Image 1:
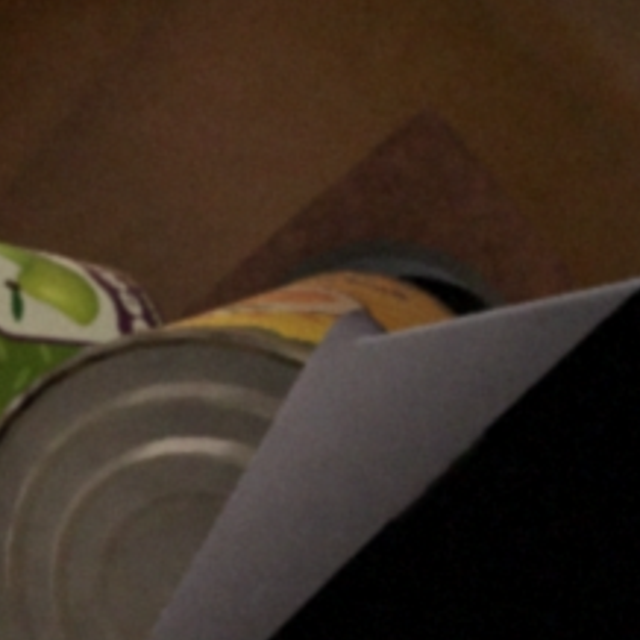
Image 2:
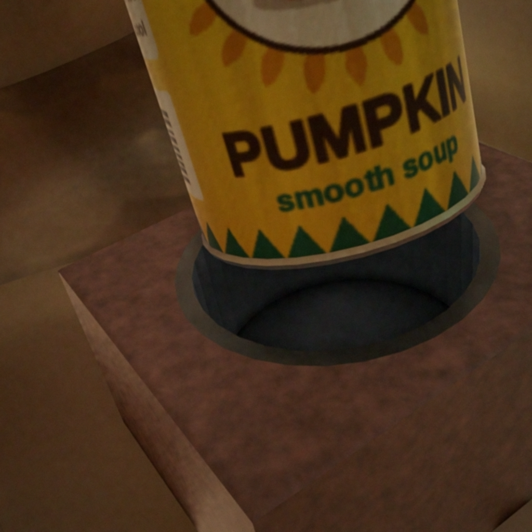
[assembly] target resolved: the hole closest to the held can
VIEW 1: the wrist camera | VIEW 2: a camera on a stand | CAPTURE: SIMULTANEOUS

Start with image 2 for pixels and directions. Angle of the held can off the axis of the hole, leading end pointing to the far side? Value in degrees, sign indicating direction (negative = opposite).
-11
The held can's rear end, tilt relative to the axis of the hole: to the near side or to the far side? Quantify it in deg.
11° to the far side
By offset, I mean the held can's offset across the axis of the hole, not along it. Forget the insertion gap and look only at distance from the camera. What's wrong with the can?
Too far from the camera.
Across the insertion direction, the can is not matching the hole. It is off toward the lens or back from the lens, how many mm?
Back from the lens, 3.0 mm.
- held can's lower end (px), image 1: (352, 417)
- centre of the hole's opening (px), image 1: (377, 400)
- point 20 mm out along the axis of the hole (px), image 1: (349, 401)
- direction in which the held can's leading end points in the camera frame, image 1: [0.33, -0.20, 0.92]
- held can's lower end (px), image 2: (339, 202)
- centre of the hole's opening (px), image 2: (331, 251)
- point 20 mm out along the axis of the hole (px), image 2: (318, 161)
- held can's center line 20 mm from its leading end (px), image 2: (314, 101)
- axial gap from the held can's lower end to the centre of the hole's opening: 0.90 cm
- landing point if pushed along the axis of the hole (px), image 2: (344, 240)
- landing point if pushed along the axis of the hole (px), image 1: (364, 416)
